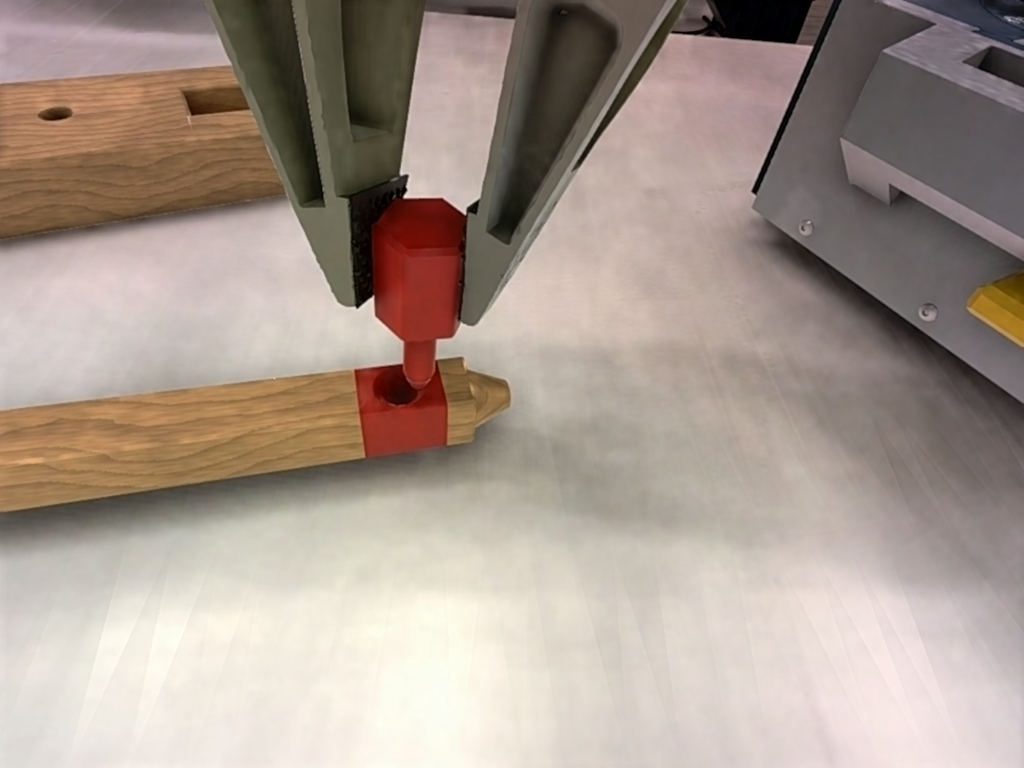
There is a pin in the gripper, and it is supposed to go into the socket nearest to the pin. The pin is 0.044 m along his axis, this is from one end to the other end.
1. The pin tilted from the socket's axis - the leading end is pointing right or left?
left
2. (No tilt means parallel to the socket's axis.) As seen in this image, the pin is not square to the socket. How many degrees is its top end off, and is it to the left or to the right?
3 degrees, to the right
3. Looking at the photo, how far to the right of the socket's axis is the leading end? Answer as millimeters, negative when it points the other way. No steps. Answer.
4.2
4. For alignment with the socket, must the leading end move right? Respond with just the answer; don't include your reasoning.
no
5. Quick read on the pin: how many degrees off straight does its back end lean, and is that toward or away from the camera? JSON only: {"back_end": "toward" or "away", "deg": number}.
{"back_end": "toward", "deg": 2}
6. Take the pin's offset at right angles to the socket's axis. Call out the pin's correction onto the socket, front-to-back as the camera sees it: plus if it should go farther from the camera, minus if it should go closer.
+3.0 mm
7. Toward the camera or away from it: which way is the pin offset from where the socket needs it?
Toward
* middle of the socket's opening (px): x=399, y=385
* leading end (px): x=418, y=384
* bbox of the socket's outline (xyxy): [375, 368, 424, 403]
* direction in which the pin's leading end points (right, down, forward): [-0.14, 0.65, 0.74]
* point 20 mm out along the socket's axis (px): x=395, y=321
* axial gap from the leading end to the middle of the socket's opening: 3.3 mm
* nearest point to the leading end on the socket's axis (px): x=399, y=376
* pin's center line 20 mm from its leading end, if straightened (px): x=416, y=318
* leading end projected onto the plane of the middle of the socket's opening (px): x=418, y=394
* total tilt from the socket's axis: 4°
